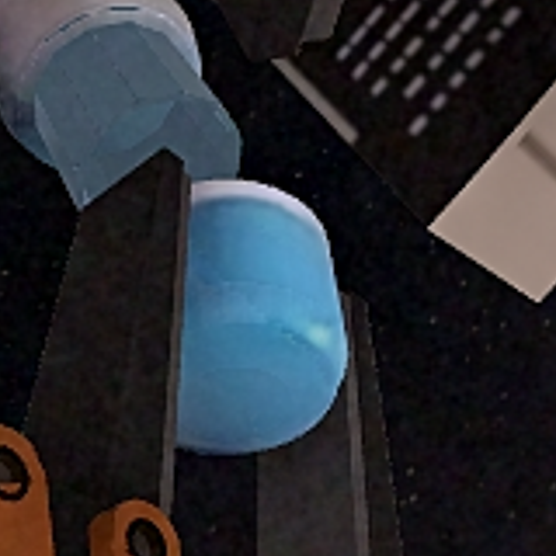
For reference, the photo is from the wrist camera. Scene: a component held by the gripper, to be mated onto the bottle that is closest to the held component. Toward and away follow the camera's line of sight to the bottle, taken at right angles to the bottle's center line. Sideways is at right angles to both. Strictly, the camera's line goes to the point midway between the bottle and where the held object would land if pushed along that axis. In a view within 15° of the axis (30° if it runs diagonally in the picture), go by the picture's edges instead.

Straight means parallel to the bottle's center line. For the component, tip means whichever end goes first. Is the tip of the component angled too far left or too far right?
Too far right
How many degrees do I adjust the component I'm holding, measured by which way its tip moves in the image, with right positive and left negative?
-19°
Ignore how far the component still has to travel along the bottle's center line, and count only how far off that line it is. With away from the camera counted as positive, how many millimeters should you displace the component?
-13 mm
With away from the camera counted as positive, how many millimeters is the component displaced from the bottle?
13 mm
